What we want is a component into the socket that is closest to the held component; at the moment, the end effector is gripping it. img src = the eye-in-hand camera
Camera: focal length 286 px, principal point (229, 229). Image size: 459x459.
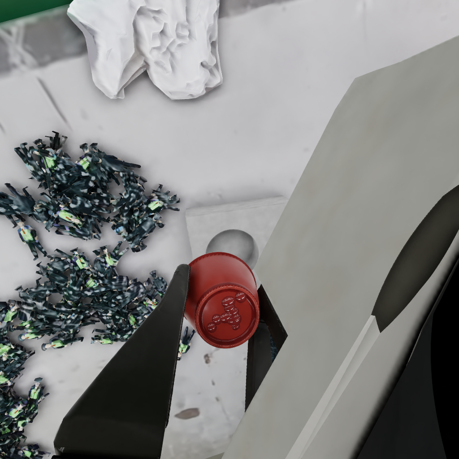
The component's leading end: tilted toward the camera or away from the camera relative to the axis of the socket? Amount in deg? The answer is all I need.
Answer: away, 9 degrees
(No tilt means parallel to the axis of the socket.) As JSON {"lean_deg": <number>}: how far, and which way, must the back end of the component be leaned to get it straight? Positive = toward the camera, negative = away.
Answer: {"lean_deg": -9}
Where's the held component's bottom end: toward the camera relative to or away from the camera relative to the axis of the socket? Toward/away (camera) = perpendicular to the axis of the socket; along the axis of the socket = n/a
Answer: toward
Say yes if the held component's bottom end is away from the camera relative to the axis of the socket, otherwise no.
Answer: no
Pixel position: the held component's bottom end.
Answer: (217, 291)
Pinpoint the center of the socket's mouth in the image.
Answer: (232, 255)
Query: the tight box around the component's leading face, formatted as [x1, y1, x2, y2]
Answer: [176, 251, 255, 330]
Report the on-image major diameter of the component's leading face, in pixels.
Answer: 81 px
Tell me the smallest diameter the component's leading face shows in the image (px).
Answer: 76 px
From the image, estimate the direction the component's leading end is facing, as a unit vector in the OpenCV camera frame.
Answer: [-0.17, -0.10, 0.98]
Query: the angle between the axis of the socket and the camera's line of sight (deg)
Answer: 22 degrees
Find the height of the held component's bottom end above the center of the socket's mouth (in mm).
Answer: 87 mm
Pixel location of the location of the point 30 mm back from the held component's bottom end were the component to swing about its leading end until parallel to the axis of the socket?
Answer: (223, 328)
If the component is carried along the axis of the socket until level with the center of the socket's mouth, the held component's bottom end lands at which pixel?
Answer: (208, 238)
